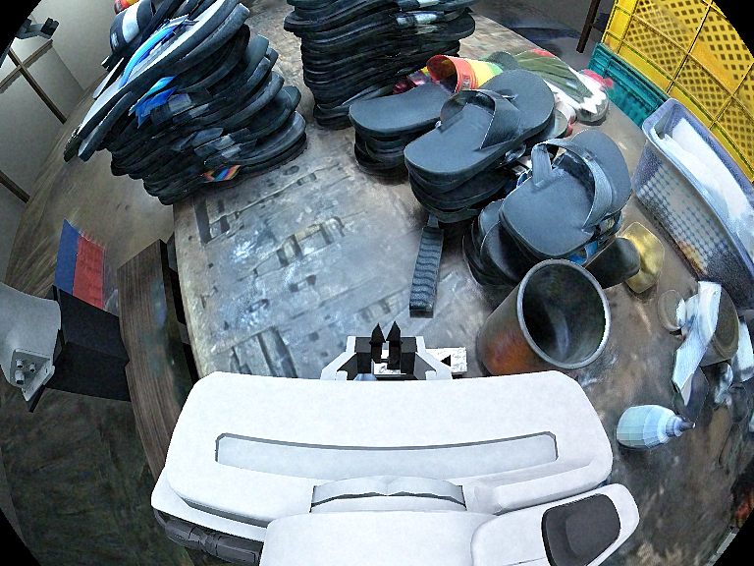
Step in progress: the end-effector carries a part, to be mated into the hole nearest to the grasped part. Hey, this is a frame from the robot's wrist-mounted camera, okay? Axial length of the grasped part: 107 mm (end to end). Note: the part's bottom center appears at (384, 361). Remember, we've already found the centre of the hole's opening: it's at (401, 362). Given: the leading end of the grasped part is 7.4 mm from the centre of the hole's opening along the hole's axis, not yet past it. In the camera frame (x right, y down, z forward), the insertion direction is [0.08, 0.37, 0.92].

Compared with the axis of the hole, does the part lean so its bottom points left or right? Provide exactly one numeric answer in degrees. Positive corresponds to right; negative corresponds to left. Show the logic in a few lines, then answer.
Bottom at (384, 361)
50 mm back along its center line: (385, 348)
If it were straight, that would be at (381, 352)
The difference has a component of 4.3 px right
At about 1.47 px/mm, that's 4.3 / 1.47 = 2.9 mm
Its tail end leans asin(2.9 / 50) = 3° that way, so its bottom points left
Final answer: -3
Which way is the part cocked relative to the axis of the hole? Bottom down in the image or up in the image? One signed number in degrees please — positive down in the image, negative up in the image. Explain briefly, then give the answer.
Bottom at (384, 361)
50 mm back along its center line: (385, 348)
If it were straight, that would be at (381, 352)
The difference has a component of 4.4 px up in the image
At about 1.44 px/mm, that's 4.4 / 1.44 = 3.1 mm
Its tail end leans asin(3.1 / 50) = 4° that way, so its bottom points down in the image
Final answer: 4
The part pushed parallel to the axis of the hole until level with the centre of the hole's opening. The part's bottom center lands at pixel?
(385, 362)
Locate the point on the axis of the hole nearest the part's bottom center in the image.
(401, 361)
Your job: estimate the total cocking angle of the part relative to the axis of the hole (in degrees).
5°
